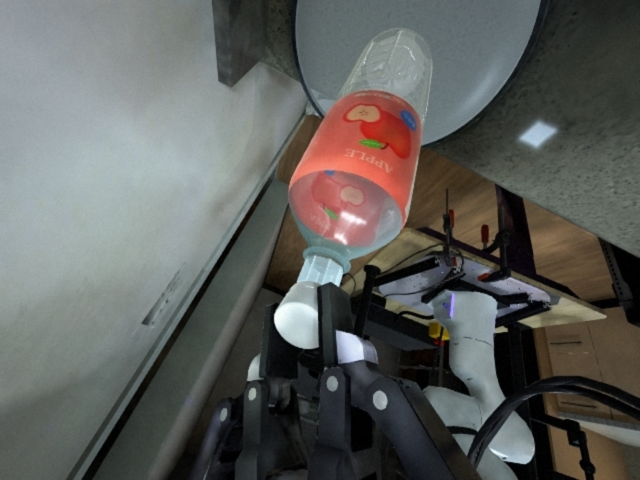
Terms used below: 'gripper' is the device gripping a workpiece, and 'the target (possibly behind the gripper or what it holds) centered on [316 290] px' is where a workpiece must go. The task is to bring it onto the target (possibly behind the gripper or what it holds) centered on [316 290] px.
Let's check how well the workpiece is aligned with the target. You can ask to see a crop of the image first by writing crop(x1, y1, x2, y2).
crop(270, 260, 370, 360)
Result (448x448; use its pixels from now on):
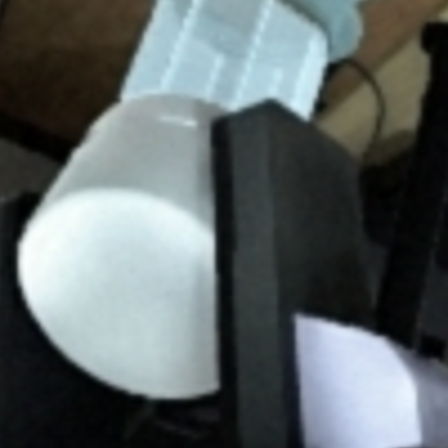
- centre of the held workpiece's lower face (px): (188,194)
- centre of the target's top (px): (207,134)
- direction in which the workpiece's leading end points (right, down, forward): [0.30, -0.38, 0.87]
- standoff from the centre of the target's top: 8.7 mm
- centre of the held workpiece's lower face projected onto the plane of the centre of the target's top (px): (209,134)
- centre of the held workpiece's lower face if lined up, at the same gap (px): (186,194)
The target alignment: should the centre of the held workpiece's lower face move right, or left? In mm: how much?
left, 0.3 mm
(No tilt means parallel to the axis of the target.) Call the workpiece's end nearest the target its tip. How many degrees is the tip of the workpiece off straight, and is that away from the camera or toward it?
32°, away from the camera
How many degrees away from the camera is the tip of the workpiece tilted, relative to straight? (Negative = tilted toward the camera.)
32°
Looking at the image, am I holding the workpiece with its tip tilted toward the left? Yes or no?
No
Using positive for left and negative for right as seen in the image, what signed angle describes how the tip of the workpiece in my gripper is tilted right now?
-7°
